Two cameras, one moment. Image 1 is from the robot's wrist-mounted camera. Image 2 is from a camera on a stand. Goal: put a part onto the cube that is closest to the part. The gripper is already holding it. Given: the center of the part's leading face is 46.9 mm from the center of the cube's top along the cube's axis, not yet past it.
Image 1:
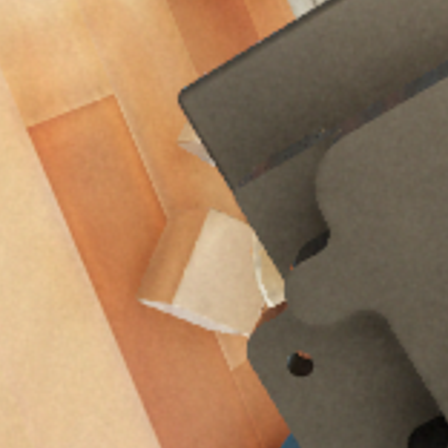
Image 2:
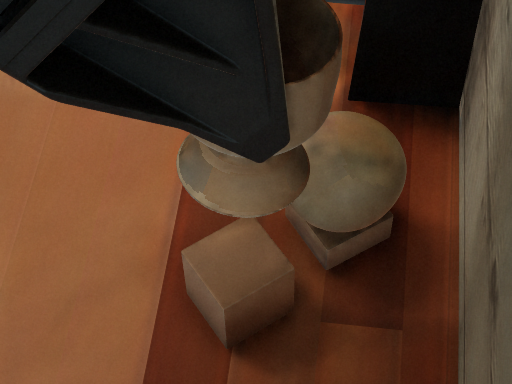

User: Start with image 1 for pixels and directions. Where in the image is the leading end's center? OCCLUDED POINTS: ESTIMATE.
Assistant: (320, 254)

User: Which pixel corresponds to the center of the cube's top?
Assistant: (231, 271)

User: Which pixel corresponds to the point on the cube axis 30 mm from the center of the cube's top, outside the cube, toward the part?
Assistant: (284, 274)

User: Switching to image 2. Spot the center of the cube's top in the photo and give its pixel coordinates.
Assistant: (237, 259)

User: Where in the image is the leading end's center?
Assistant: (242, 168)

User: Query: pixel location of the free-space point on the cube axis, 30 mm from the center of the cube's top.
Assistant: (234, 210)

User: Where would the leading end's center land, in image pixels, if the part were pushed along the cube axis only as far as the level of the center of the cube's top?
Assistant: (246, 248)

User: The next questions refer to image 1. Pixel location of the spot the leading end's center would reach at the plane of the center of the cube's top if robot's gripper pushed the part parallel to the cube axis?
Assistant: (232, 253)

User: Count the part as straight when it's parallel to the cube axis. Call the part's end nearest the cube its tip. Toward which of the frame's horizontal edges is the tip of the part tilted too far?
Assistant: Toward the bottom edge

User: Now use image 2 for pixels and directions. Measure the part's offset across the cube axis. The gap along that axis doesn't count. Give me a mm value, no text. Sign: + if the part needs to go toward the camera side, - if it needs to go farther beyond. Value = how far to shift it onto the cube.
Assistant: 4.0

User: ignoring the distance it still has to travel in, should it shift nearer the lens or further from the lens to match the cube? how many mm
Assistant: nearer the lens, 4.0 mm
